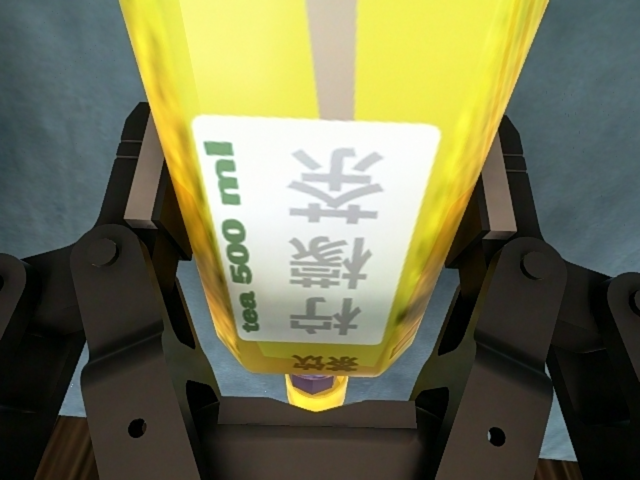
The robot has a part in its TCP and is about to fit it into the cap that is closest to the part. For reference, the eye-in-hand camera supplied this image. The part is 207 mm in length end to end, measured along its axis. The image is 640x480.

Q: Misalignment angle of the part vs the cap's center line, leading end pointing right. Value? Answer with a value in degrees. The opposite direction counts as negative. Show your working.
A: Leading end at [313, 368]
50 mm back along its center line: [316, 304]
If it were straight, that would be at [314, 300]
The difference has a component of 2.0 px right
At about 2.76 px/mm, that's 2.0 / 2.76 = 0.7 mm
Its tail end leans asin(0.7 / 50) = 1° that way, so its leading end points left
=> -1
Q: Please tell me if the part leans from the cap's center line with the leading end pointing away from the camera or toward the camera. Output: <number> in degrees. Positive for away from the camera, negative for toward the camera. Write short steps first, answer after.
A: Leading end at [313, 368]
50 mm back along its center line: [316, 304]
If it were straight, that would be at [314, 300]
The difference has a component of 4.6 px toward the camera
At about 2.22 px/mm, that's 4.6 / 2.22 = 2.1 mm
Its tail end leans asin(2.1 / 50) = 2° that way, so its leading end points away from the camera
=> 2
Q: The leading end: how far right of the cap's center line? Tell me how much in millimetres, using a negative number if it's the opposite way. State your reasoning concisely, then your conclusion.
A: Leading end at [313, 368], cap at [317, 368]
Gap along the axis ≈ 4.5 mm
Pushed straight in, it lands at [313, 373]
Its miss has a component of 3.9 px left
Scale that way ≈ 2.17 px/mm
Offset = 3.9 / 2.17 = 1.8 mm
=> -1.8
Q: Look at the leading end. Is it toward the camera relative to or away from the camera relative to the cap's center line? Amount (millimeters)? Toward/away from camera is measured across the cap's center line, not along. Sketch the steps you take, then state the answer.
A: Leading end at [313, 368], cap at [317, 368]
Gap along the axis ≈ 4.5 mm
Pushed straight in, it lands at [313, 373]
Its miss has a component of 4.7 px toward the camera
Scale that way ≈ 2.01 px/mm
Offset = 4.7 / 2.01 = 2.3 mm
=> Toward, 2.3 mm
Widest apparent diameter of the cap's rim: 55 px
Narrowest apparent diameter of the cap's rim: 51 px
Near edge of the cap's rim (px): [316, 395]
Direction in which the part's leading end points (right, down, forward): [-0.03, 0.69, 0.72]
